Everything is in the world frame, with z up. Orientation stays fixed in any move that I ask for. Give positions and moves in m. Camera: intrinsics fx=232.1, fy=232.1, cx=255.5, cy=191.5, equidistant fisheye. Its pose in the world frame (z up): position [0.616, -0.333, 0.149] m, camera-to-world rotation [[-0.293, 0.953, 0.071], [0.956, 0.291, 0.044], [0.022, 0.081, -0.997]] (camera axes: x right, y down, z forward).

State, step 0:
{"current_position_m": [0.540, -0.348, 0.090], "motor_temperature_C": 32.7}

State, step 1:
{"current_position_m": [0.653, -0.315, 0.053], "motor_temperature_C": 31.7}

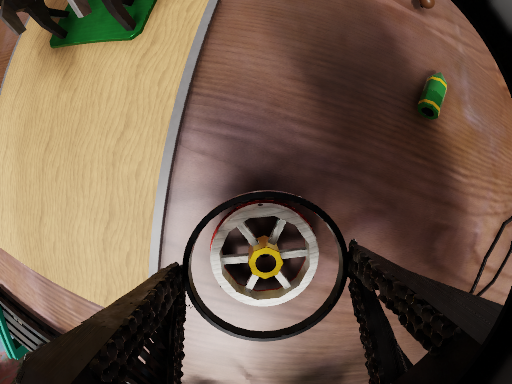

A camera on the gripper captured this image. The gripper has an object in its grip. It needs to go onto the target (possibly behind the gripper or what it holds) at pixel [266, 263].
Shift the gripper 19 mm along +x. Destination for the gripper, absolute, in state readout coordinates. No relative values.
[0.672, -0.315, 0.053]
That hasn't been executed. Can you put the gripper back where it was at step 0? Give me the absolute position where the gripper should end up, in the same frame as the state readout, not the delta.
[0.540, -0.348, 0.090]
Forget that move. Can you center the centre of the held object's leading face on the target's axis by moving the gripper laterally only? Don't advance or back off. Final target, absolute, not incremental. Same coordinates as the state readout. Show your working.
Now at [0.653, -0.315, 0.053]
Move by [0.007, 0.004, 0.000]
x: 0.653 + 0.007 = 0.660
y: -0.315 + 0.004 = -0.311
z: 0.053 + 0.000 = 0.053
Answer: [0.660, -0.311, 0.053]
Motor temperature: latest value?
31.7 C
